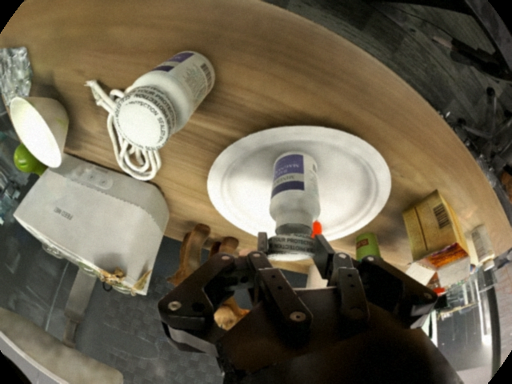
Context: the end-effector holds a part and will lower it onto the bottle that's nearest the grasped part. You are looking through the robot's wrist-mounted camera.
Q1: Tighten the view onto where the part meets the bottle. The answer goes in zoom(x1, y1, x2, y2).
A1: zoom(240, 200, 340, 300)
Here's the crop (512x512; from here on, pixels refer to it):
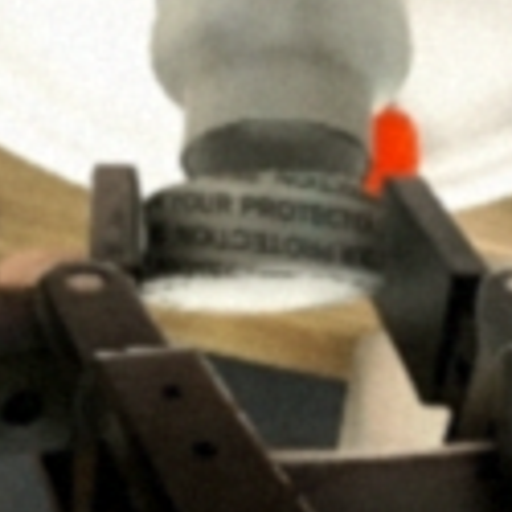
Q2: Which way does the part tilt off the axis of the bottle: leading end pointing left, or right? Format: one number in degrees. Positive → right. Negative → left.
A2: -4
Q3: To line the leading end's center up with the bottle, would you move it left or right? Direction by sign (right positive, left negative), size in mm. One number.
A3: 2.8
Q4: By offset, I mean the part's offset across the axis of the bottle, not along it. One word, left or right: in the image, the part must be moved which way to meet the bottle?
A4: right
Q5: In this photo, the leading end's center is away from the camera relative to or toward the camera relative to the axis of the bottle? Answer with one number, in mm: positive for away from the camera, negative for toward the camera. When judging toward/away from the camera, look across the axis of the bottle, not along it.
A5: -0.5
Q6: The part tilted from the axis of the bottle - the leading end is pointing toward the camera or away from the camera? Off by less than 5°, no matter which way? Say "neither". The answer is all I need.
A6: Toward
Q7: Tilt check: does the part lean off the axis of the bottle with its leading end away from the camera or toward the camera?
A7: Toward
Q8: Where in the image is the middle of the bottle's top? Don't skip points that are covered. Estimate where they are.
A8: (276, 168)
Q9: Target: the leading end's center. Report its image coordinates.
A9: (257, 202)
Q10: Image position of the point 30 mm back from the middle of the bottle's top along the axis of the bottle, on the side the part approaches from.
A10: (267, 341)
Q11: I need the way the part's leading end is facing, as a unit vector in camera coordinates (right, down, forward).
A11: [0.03, -0.89, 0.46]
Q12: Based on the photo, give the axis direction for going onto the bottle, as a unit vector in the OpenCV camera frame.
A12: [0.13, -0.77, 0.62]
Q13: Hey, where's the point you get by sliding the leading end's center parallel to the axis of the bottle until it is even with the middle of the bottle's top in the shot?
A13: (259, 166)
